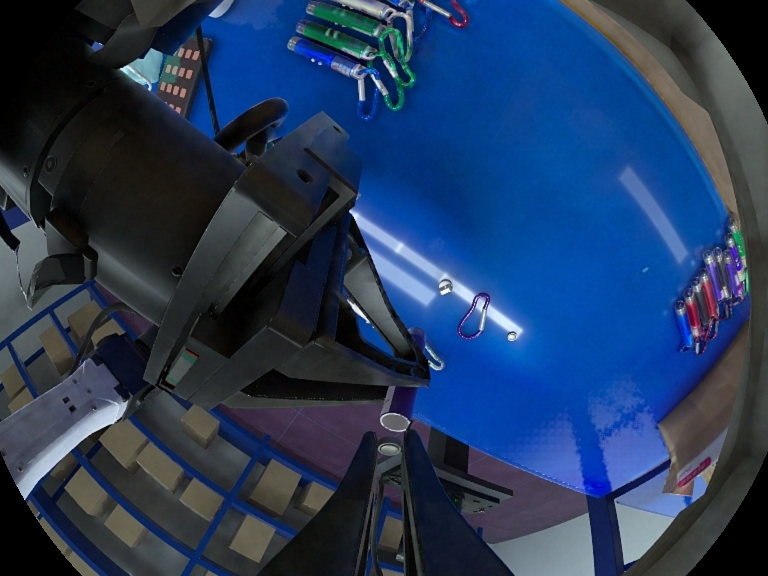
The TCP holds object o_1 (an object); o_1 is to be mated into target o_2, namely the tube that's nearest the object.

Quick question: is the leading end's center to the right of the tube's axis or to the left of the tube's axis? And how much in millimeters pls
Right, 0.1 mm

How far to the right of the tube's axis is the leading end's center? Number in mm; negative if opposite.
+0.1

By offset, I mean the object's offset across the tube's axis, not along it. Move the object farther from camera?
Yes

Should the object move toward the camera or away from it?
away

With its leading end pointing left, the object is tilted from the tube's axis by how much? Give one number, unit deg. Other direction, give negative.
+10.2

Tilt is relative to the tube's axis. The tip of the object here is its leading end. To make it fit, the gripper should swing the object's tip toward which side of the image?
Right

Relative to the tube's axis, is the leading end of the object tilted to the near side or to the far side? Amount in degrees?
Far side, 6.1°
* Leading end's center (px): (389, 442)
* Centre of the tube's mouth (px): (395, 422)
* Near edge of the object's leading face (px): (391, 435)
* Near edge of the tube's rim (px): (397, 414)

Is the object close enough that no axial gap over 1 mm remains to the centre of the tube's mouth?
No
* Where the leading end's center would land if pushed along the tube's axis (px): (396, 419)
